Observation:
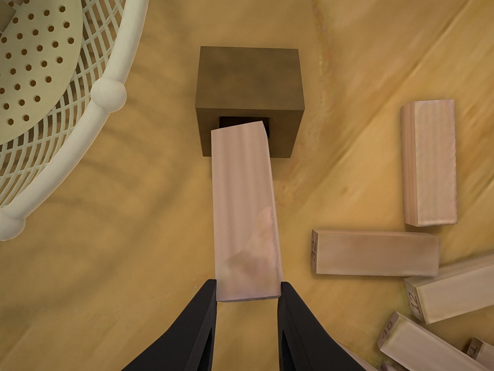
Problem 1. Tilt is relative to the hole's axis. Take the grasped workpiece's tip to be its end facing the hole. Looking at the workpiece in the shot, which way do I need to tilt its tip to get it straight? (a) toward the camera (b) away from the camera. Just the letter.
b
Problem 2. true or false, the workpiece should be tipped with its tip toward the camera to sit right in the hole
false
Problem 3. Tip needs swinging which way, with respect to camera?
Away from the camera.
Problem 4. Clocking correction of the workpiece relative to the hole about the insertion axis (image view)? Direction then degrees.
CW 15 deg
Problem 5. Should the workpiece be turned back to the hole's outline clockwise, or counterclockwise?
clockwise
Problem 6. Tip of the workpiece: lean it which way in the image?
Right
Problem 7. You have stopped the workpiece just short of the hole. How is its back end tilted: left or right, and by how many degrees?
Right, 4°
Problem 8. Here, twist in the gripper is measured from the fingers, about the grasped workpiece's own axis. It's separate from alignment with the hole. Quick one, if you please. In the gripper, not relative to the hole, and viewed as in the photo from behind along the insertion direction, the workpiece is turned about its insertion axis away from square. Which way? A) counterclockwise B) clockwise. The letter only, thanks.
A
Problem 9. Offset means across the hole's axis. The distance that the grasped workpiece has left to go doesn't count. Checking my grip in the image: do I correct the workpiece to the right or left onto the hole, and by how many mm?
Right, 1.9 mm
